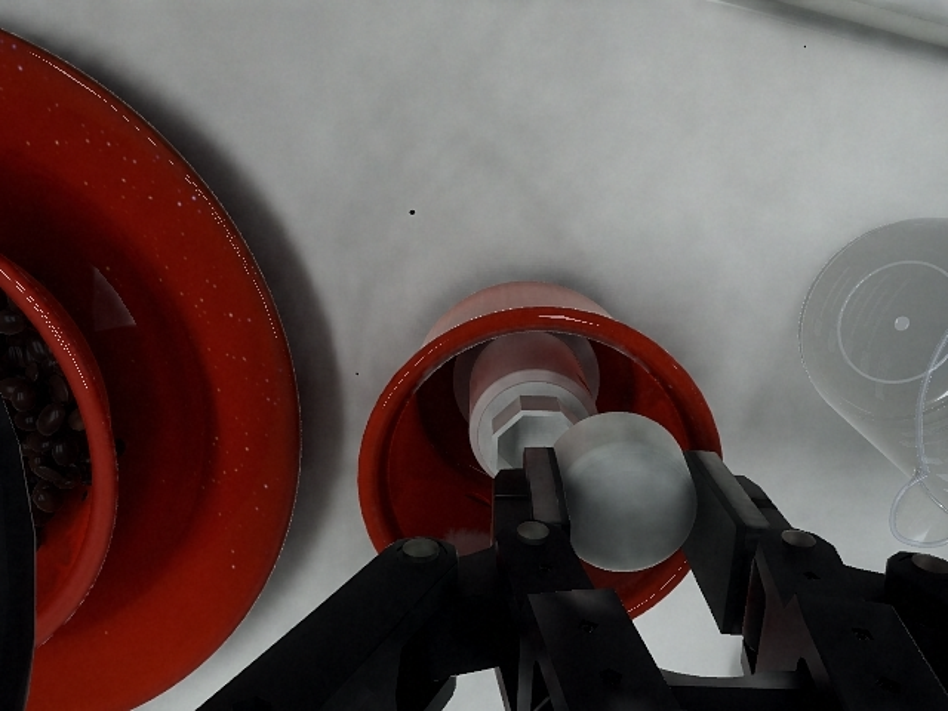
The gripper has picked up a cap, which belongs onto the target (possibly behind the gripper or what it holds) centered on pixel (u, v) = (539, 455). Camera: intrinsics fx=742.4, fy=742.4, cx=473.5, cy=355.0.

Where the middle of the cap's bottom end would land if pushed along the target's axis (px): [596, 433]
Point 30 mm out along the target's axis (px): [548, 507]
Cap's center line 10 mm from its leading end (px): [622, 499]
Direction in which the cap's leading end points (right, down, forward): [0.02, -0.28, 0.96]
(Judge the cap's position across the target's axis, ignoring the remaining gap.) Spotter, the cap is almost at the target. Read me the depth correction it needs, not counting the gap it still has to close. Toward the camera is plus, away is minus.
-1.9 mm
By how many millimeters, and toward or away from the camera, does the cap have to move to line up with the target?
1.9 mm away from the camera.
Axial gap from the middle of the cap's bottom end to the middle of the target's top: 28.0 mm
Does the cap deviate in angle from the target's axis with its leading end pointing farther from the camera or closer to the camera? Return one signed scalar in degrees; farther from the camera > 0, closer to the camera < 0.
-0.9
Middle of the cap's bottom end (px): [614, 479]
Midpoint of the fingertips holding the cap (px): [612, 489]
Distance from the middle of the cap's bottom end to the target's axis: 16.0 mm
